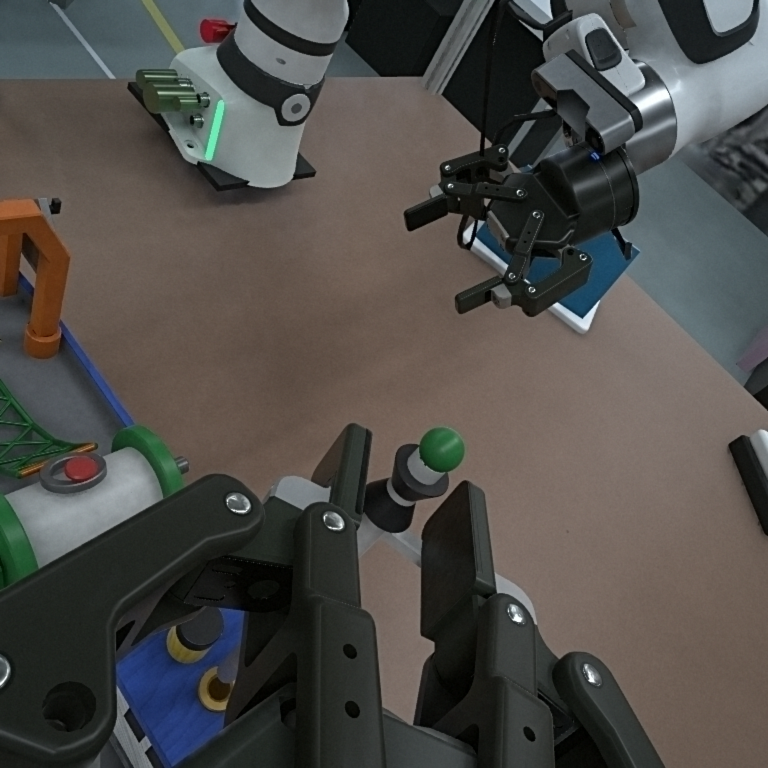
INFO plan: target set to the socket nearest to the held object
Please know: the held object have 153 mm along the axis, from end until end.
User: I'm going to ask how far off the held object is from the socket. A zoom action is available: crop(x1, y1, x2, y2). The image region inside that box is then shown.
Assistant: crop(170, 620, 270, 720)
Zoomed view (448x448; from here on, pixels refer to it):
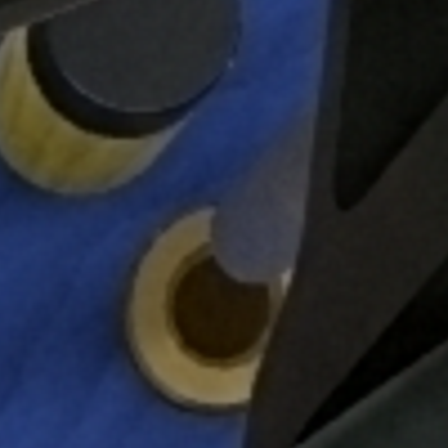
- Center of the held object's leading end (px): (247, 241)
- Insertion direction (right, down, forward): [-0.45, 0.59, 0.67]
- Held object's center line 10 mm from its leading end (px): (291, 197)
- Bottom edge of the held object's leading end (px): (241, 287)
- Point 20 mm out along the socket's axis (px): (293, 234)
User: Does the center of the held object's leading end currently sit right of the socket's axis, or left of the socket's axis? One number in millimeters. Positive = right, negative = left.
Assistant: -2
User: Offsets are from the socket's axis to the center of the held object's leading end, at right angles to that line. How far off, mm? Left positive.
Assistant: 2 mm
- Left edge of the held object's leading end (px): (205, 234)
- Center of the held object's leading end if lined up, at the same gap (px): (266, 262)
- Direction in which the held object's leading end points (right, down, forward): [-0.50, 0.63, 0.60]
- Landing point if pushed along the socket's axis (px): (207, 283)
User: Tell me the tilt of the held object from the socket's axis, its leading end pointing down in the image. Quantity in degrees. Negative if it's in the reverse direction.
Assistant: 4
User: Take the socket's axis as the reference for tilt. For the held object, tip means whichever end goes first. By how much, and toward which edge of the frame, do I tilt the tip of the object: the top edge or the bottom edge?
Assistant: 4° toward the top edge
